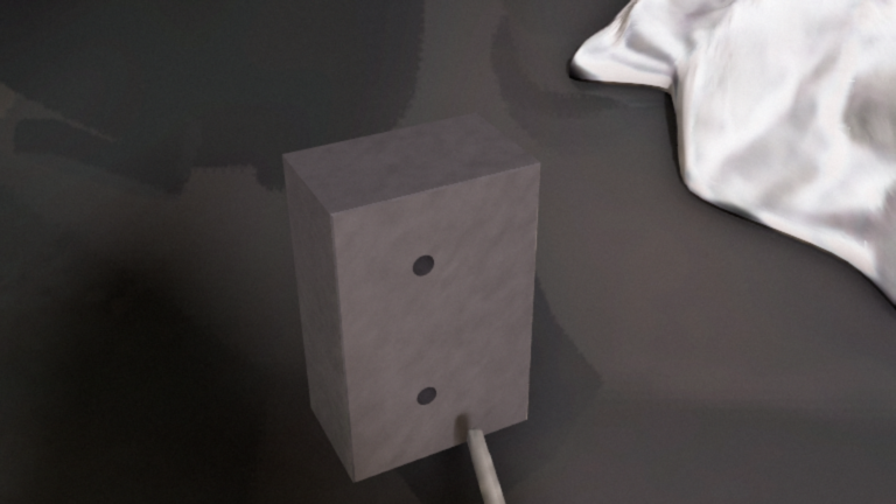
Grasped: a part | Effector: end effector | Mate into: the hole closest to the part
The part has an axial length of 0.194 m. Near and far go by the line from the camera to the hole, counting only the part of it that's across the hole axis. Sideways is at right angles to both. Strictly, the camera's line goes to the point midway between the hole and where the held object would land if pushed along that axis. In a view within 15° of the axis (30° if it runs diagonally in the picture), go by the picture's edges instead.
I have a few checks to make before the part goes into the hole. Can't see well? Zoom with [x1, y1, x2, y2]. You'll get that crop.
[380, 344, 540, 504]
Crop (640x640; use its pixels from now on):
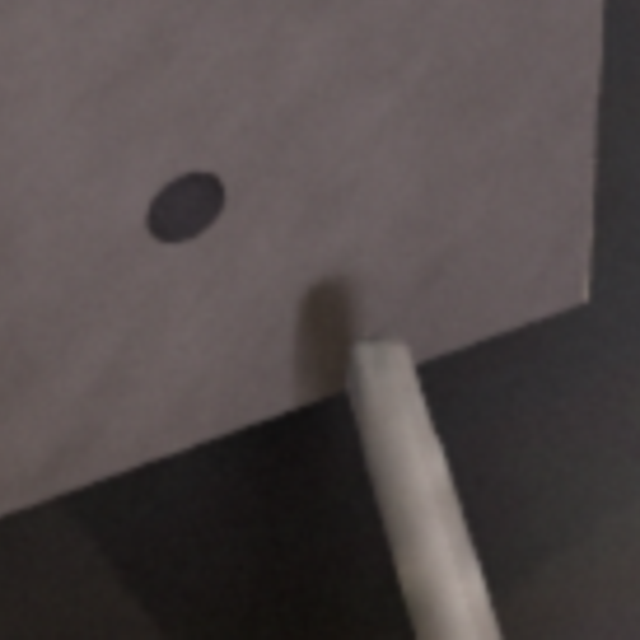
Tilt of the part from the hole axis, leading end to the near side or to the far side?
Far side
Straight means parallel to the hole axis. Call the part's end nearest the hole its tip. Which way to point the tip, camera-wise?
Toward the camera.
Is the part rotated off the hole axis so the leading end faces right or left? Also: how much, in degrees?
14° right
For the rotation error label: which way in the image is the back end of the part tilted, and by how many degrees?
Left, 14°
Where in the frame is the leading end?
x=371, y=349
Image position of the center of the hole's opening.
x=186, y=207
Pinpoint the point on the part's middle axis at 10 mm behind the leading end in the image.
x=406, y=462
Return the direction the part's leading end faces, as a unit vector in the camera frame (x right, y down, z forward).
[-0.18, -0.51, 0.84]
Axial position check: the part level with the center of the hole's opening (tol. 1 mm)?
No
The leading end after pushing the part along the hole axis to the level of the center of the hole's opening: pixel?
x=240, y=177
